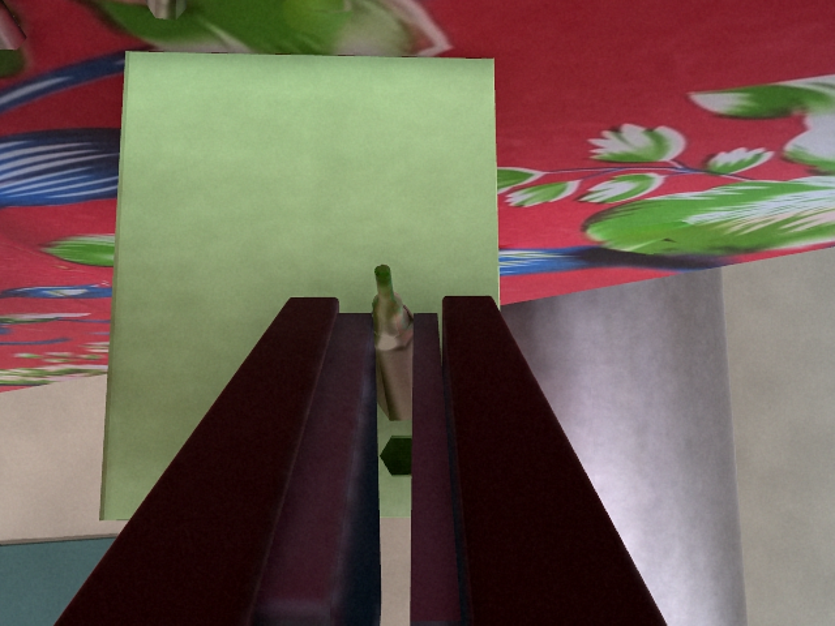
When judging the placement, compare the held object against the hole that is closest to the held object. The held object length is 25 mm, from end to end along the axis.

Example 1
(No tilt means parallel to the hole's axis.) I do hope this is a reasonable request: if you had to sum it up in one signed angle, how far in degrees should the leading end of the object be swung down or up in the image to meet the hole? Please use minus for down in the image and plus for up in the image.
+20°
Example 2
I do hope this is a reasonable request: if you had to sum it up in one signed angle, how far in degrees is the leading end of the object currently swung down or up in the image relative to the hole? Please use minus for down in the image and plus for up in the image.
-20°
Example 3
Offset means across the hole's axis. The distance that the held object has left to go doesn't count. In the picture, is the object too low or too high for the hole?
It's too high in the picture.
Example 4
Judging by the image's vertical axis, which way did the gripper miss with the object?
Up
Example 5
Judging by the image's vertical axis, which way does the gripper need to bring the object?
Down
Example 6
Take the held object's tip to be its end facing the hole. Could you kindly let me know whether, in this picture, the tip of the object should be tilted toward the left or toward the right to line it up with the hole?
The tip should be tilted toward the left.
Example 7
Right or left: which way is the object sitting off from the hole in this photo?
left
